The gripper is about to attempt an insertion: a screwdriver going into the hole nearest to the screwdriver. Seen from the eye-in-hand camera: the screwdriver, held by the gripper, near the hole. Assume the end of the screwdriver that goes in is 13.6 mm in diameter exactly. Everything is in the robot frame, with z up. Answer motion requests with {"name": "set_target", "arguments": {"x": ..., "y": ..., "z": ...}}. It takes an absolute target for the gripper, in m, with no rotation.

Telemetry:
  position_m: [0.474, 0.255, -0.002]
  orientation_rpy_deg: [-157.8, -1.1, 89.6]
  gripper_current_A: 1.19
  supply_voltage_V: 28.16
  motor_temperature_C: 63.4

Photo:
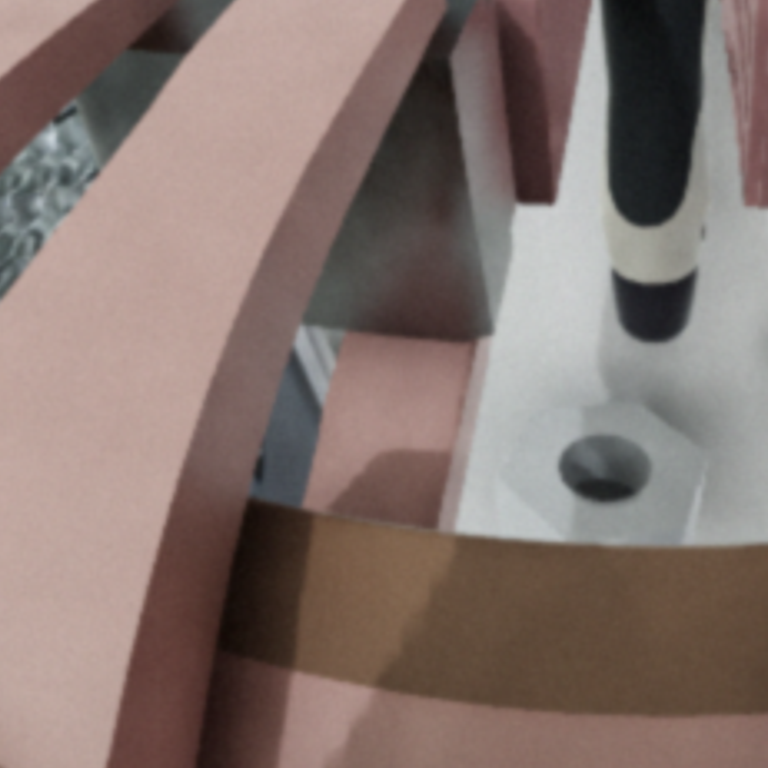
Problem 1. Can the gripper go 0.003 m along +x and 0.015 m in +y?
{"name": "set_target", "arguments": {"x": 0.477, "y": 0.270, "z": -0.002}}
